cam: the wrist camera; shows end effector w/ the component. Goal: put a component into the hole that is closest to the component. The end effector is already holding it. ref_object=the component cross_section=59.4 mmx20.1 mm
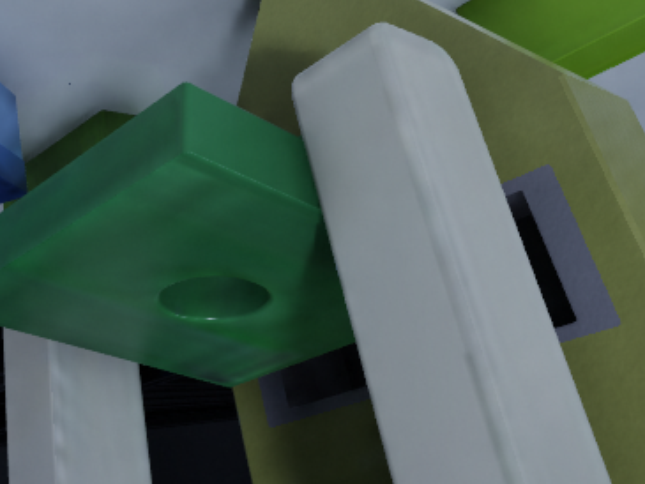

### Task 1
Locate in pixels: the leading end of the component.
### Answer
(341, 287)
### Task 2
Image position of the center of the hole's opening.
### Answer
(397, 307)
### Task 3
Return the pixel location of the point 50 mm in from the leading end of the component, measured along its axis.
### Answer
(108, 197)
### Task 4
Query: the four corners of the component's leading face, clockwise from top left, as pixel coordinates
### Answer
(228, 284), (470, 170), (500, 290), (230, 389)
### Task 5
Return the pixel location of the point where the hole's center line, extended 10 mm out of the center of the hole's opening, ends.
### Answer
(365, 309)
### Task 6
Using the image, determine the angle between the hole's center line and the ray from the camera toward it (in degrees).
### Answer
32°
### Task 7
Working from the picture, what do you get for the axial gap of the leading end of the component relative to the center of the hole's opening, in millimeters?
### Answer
12.2 mm
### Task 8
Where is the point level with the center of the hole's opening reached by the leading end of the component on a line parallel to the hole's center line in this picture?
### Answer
(380, 286)
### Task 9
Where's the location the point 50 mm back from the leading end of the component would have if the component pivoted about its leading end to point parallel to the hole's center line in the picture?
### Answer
(122, 292)
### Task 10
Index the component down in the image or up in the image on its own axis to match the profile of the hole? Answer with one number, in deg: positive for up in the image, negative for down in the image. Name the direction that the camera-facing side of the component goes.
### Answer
0
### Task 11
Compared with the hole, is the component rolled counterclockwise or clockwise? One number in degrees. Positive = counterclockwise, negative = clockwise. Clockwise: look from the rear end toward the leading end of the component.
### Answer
0
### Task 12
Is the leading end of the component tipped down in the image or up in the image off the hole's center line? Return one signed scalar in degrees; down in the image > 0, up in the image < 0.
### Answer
+15
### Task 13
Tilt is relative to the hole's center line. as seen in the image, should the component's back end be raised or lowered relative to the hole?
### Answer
it should be lowered.
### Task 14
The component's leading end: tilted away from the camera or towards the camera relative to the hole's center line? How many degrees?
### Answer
Towards, 7°
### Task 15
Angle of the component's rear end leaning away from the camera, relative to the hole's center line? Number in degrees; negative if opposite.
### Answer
+7
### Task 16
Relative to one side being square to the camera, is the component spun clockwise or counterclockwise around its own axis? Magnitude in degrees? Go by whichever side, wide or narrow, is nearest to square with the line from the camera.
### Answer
Counterclockwise, 33°
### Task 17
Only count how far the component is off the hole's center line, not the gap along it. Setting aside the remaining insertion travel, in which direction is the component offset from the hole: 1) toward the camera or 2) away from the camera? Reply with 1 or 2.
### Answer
2
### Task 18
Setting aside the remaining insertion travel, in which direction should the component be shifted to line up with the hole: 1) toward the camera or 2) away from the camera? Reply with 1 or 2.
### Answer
1
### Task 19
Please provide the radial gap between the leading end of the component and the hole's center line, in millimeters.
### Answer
4.9 mm
